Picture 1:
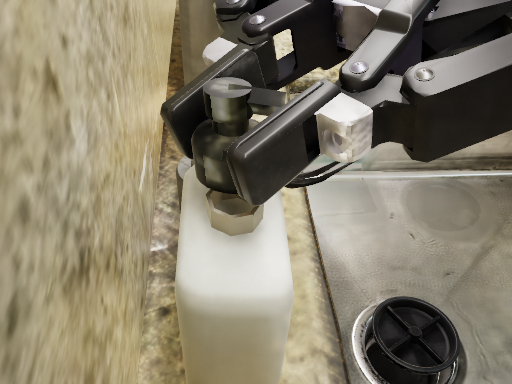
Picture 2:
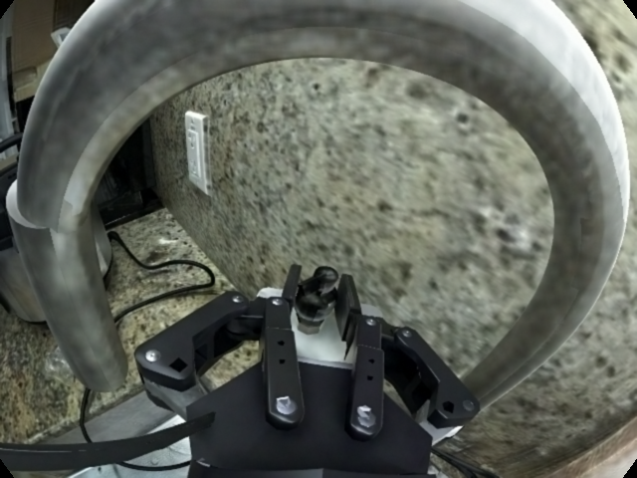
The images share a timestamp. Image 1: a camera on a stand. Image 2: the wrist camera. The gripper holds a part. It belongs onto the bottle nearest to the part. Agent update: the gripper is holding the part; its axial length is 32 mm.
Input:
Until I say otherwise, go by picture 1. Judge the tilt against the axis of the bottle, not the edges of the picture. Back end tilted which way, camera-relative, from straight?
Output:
Away from the camera.
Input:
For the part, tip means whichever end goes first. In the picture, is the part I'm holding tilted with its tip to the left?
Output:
No
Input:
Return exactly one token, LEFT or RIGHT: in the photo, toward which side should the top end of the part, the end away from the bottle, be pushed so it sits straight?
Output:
RIGHT
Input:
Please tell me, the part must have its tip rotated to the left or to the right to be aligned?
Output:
To the left.
